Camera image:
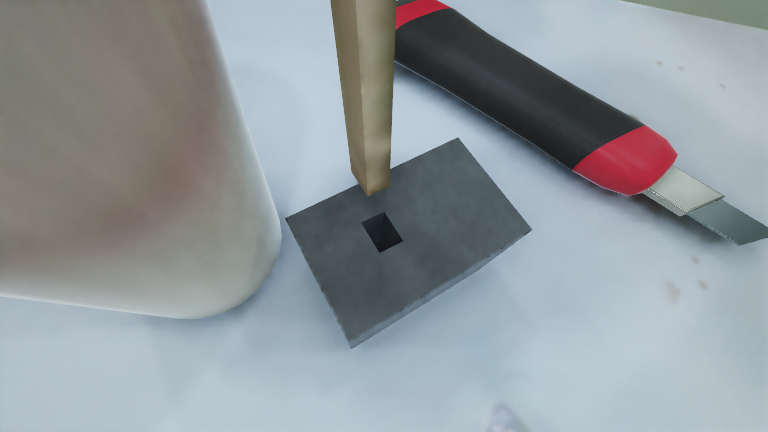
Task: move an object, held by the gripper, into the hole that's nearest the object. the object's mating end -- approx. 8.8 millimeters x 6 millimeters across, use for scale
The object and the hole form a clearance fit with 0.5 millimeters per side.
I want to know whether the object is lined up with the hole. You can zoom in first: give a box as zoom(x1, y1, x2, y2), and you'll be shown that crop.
zoom(240, 20, 470, 250)
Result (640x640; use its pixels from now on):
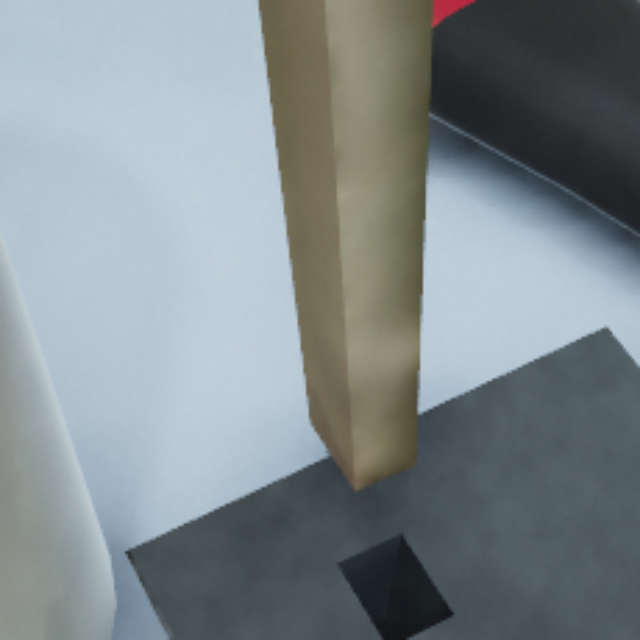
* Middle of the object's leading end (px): [362, 444]
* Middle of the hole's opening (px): [395, 589]
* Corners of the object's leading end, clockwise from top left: [310, 425], [368, 399], [416, 465], [356, 493]
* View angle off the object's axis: 37.6°
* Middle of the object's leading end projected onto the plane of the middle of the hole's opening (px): [358, 491]
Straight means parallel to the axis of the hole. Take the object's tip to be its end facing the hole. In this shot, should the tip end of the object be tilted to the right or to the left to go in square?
It should be tilted to the left.
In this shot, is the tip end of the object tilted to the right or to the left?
It's tilted to the right.
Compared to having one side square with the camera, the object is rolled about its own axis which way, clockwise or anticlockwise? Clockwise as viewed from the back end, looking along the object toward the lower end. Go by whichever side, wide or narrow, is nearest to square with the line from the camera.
Anticlockwise
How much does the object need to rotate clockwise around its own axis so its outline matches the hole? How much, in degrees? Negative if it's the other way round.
-0.7
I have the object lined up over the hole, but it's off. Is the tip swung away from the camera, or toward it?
Toward the camera.
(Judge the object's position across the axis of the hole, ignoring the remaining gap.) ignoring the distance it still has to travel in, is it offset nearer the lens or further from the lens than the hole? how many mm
further from the lens, 9.8 mm
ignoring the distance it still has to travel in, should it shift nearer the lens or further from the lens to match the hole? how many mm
nearer the lens, 9.8 mm
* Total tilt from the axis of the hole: 8.1°
